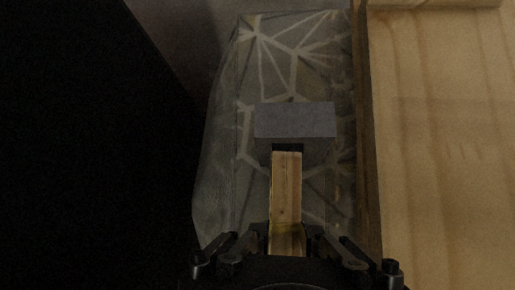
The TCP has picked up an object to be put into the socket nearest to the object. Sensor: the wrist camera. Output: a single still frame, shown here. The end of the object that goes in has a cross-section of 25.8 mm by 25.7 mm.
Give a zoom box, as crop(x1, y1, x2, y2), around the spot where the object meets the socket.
crop(200, 130, 360, 290)
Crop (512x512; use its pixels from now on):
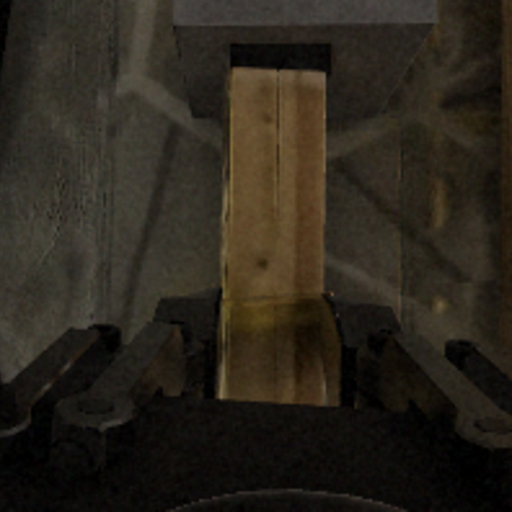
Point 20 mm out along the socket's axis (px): [281, 137]
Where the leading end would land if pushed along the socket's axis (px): [273, 65]
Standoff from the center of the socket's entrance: 3.5 mm
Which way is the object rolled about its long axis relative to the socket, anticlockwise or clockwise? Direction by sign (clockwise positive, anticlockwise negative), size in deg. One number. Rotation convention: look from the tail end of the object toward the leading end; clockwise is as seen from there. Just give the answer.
8
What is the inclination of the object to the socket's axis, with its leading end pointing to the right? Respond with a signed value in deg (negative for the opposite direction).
2
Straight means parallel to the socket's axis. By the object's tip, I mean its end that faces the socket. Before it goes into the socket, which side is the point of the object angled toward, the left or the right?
It's angled toward the right.
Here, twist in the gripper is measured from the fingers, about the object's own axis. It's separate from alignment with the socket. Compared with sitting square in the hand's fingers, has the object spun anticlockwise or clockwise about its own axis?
Clockwise
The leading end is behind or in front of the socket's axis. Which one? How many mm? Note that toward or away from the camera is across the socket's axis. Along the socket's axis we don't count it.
Can't tell exactly from this view: somewhere between 1.0 mm in front and 10.0 mm behind. A closer look or another angle would help.
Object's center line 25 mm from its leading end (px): [272, 175]
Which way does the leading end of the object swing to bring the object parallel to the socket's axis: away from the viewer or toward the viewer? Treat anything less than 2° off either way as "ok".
Away
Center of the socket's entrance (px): [279, 60]
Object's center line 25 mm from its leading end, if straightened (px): [275, 174]
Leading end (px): [273, 78]
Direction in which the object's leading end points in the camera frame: [0.03, -0.97, 0.22]
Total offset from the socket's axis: 4.1 mm
